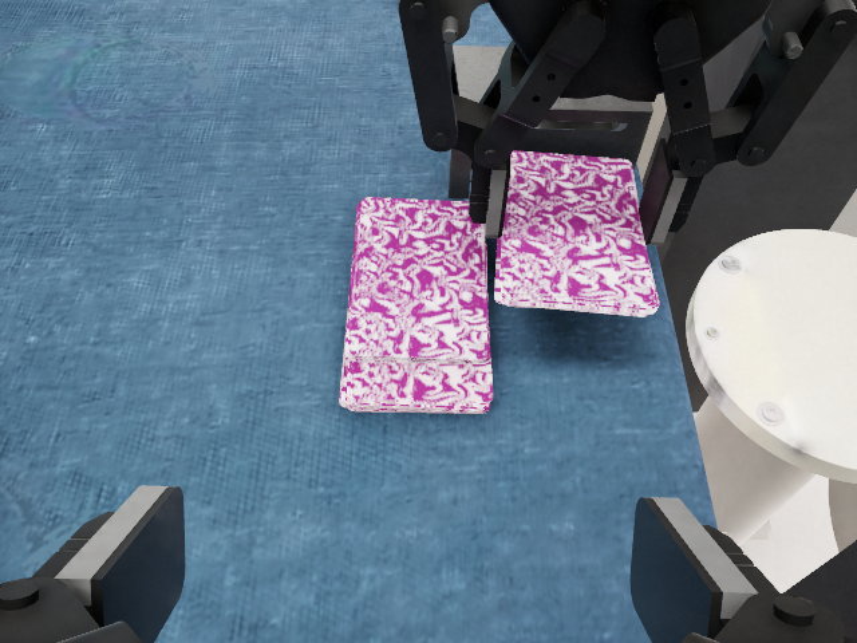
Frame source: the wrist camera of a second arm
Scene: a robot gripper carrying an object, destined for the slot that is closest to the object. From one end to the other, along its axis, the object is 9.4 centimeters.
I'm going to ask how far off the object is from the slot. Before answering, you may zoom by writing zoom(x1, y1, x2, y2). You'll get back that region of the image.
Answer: zoom(370, 0, 710, 340)
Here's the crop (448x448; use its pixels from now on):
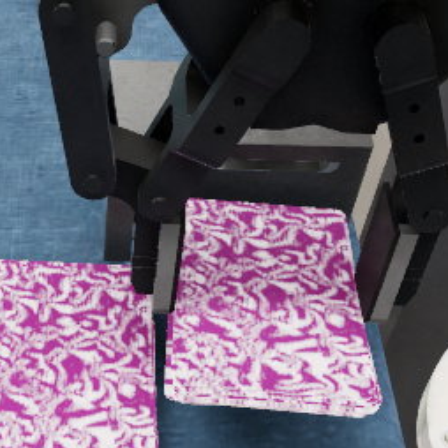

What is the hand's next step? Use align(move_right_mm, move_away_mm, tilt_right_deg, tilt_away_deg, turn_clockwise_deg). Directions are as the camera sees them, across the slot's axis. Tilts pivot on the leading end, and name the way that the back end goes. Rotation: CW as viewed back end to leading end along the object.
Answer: align(-3.3, -11.3, 0, 7, 0)
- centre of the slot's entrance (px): [238, 163]
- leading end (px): [253, 205]
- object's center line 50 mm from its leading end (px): [265, 305]
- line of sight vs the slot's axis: 41°
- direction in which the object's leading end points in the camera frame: [0.04, -0.75, 0.66]
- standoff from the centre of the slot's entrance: 9 mm
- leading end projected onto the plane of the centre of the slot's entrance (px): [251, 187]
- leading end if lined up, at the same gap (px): [240, 182]
